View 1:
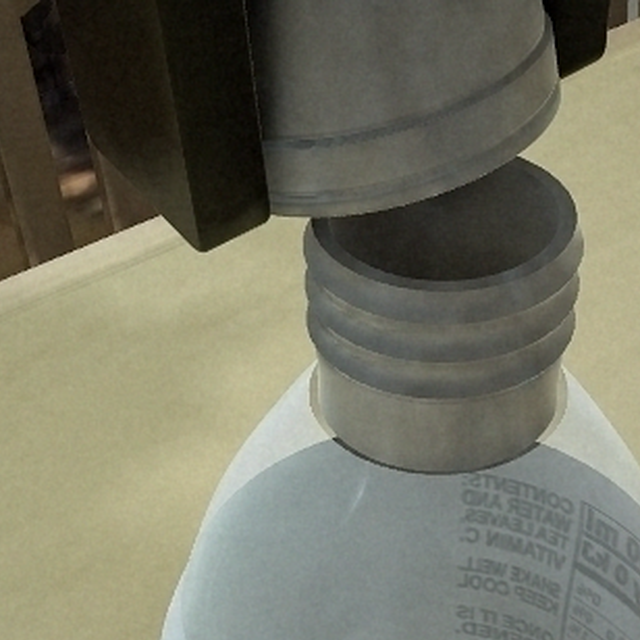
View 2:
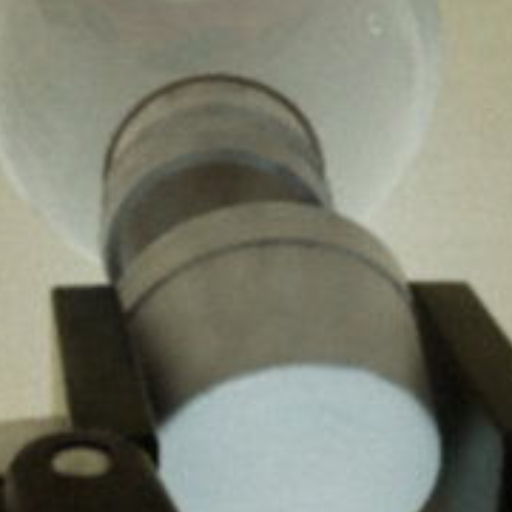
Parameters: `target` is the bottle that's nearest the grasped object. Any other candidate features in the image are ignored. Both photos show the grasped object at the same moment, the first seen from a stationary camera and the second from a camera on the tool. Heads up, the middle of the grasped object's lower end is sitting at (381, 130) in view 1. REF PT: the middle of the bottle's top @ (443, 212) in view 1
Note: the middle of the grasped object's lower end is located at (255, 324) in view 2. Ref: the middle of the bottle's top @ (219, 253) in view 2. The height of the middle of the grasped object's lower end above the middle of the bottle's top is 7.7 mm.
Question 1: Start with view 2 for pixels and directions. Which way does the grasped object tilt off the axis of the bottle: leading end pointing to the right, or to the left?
Left
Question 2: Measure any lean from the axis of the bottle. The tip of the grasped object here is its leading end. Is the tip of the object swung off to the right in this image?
No.
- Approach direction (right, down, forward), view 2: [0.07, -0.47, 0.88]
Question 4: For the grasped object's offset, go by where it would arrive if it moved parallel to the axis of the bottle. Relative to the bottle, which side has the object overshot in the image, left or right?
Right
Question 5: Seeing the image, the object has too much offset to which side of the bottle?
The right
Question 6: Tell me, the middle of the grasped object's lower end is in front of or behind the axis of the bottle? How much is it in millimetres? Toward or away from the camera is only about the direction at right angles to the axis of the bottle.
5.1 mm behind
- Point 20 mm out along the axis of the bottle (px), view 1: (449, 5)
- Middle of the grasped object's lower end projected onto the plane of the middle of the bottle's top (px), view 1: (381, 204)
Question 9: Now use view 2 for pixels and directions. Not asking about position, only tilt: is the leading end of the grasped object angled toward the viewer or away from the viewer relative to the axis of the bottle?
Toward
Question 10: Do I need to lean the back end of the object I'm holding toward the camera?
Yes.
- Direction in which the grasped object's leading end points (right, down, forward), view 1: [0.22, 0.74, 0.63]
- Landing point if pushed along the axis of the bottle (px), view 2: (251, 292)
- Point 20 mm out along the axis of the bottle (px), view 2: (226, 341)
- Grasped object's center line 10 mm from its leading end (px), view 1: (358, 21)
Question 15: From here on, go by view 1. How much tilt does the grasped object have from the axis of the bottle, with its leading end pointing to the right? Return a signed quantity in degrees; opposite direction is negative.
12
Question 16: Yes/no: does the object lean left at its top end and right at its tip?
yes
